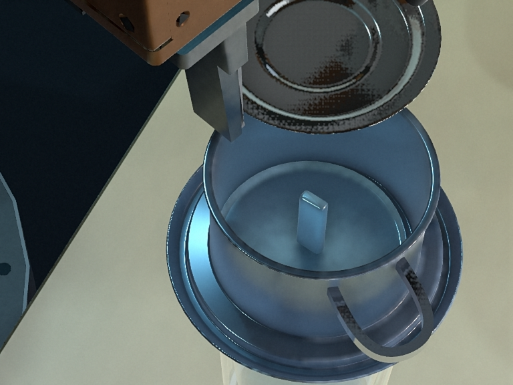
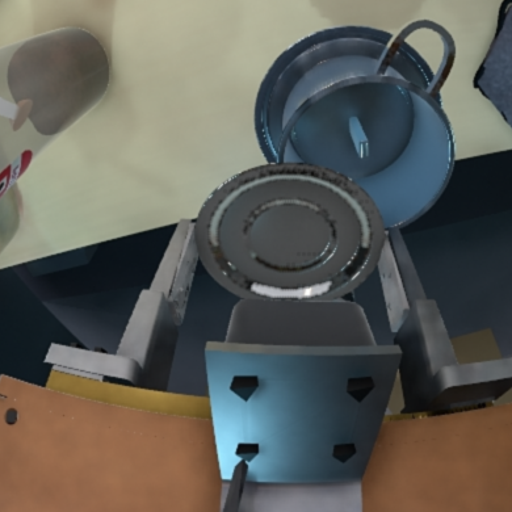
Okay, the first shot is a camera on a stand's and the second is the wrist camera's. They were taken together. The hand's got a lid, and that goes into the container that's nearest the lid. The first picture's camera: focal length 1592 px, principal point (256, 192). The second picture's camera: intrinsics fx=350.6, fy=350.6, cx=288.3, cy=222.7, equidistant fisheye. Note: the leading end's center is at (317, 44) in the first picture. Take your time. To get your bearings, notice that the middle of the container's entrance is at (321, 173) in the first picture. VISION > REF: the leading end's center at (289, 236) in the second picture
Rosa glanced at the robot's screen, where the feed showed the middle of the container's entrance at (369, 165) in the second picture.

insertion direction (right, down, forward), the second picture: [0.01, -0.61, 0.79]
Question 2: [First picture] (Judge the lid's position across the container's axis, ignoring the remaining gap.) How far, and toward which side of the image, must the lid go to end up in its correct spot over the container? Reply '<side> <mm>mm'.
right 5mm
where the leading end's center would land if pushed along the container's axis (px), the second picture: (289, 224)
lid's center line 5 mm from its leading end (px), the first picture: (317, 34)
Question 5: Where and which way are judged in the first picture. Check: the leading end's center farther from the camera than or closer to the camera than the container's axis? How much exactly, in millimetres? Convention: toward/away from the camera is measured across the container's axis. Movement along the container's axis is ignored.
farther, 41 mm
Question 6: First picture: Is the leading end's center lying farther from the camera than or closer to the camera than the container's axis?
farther
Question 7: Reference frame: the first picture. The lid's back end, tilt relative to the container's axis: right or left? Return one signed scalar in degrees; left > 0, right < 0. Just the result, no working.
0
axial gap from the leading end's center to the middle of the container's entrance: 7 mm
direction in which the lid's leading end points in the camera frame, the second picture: [0.01, -0.61, 0.79]
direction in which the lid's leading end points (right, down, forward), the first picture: [-0.02, 0.51, 0.86]
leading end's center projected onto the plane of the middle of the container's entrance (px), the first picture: (316, 58)
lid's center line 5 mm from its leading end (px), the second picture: (289, 244)
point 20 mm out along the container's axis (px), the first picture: (325, 136)
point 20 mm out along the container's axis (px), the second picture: (380, 194)
